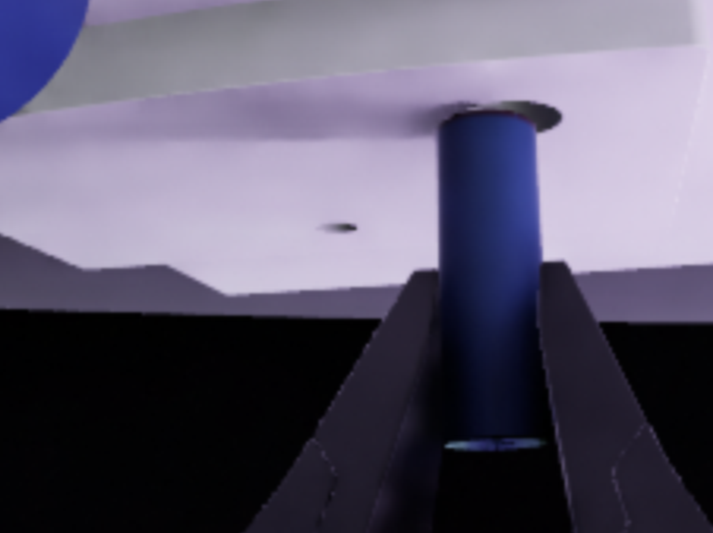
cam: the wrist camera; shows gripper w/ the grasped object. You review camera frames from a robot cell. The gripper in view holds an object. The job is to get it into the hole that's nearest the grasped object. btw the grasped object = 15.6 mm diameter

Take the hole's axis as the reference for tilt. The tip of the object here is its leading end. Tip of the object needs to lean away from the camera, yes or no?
No
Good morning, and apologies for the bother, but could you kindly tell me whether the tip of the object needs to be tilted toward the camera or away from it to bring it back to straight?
Toward
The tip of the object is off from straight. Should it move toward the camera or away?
toward
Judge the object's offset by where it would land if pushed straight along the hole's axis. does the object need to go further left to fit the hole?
no
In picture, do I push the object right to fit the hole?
Yes
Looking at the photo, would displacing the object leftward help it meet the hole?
No
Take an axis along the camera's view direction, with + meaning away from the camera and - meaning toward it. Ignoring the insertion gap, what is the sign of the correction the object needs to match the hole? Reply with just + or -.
+
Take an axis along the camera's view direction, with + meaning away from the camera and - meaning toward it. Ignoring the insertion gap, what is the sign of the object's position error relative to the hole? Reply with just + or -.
-
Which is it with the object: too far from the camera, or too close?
Too close to the camera, 2.6 mm.
